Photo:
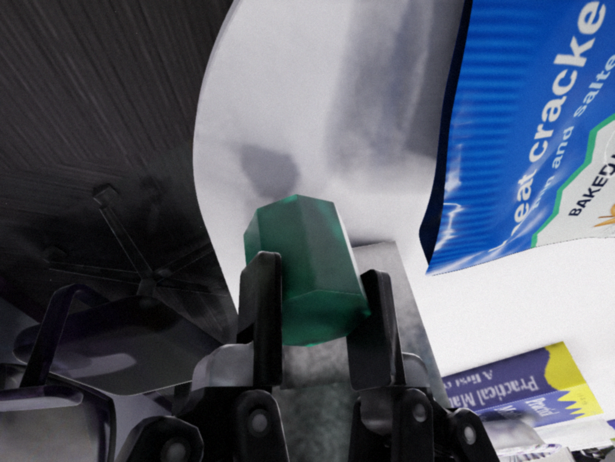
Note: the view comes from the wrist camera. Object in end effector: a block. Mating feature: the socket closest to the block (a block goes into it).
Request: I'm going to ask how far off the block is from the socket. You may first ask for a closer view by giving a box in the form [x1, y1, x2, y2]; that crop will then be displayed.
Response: [200, 182, 480, 462]
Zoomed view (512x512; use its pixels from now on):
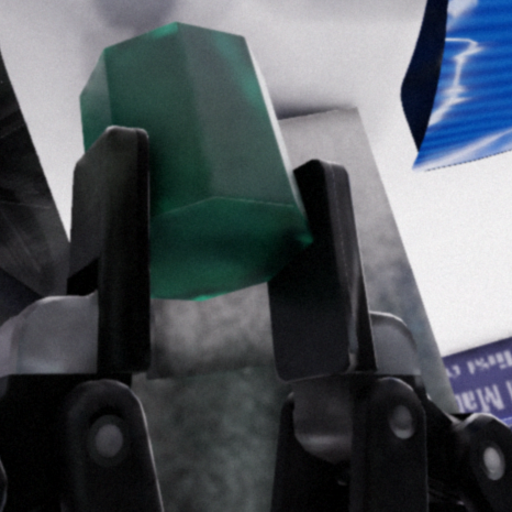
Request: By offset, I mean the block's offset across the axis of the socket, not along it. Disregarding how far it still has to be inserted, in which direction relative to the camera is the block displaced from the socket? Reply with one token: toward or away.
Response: away
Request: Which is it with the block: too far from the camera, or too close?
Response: Too far from the camera, 2 mm.
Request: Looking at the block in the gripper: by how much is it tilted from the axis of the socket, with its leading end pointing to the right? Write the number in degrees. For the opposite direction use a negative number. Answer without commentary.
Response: 12
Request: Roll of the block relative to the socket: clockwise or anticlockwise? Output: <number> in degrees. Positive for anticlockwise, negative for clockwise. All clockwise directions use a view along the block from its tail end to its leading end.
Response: 3
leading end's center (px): (217, 204)
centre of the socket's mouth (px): (217, 281)
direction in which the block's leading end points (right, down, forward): [0.33, 0.55, 0.77]
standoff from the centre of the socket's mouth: 35 mm
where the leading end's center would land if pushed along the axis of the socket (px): (232, 269)
